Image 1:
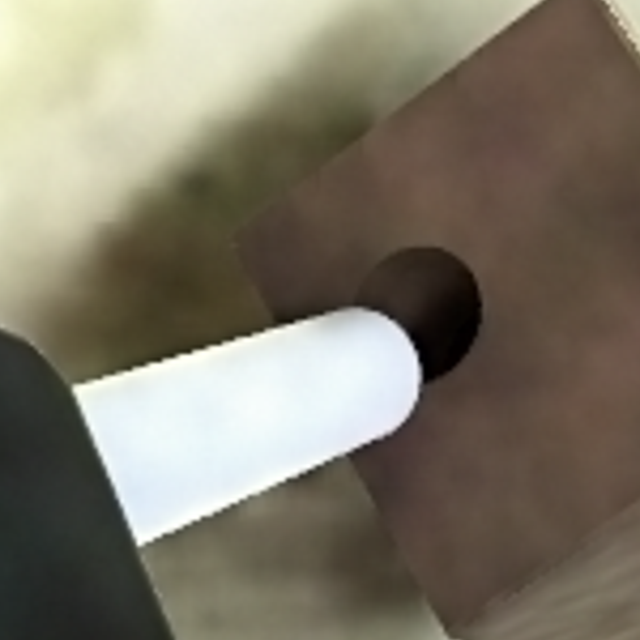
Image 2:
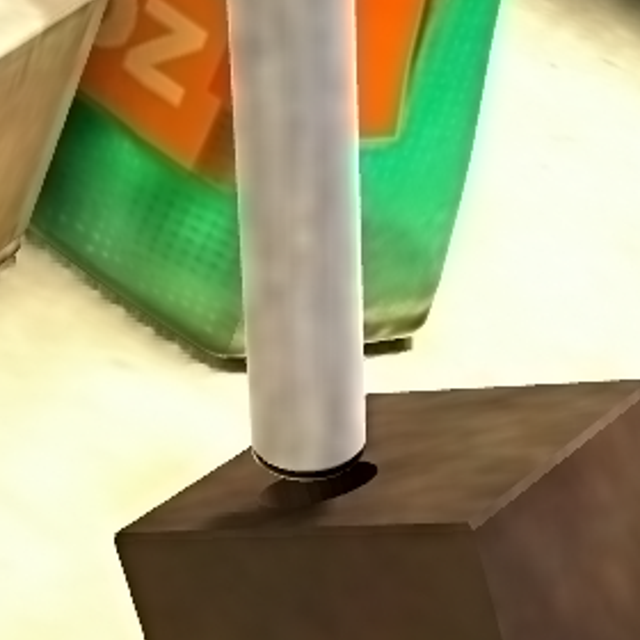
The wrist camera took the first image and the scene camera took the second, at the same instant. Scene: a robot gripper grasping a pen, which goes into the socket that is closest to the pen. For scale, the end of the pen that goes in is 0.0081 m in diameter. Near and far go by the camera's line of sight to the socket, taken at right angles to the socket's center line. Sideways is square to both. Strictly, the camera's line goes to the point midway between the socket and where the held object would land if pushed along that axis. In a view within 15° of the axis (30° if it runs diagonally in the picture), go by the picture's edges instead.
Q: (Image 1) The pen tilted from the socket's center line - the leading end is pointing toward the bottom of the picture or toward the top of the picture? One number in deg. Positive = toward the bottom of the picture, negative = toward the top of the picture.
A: -14
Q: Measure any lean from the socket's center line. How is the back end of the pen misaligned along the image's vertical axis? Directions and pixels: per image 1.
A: Tilted down
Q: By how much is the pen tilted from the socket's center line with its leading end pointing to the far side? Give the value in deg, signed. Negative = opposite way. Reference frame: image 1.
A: 14
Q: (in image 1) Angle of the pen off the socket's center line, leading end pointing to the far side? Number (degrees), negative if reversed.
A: 14
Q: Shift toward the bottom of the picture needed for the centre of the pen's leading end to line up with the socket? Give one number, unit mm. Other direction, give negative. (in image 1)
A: -4.6
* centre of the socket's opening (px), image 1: (415, 315)
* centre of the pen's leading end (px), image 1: (364, 371)
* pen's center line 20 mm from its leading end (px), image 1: (241, 417)
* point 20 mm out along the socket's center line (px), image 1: (268, 232)
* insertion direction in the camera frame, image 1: [0.47, 0.19, 0.86]
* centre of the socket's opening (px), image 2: (318, 483)
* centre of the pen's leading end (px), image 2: (309, 454)
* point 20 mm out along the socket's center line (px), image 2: (245, 230)
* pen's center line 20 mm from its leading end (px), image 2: (299, 210)
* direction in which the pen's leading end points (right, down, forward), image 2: [-0.10, 0.84, 0.53]
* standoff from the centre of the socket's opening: 3.8 mm
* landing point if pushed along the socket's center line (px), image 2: (322, 501)
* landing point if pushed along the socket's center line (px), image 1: (390, 384)
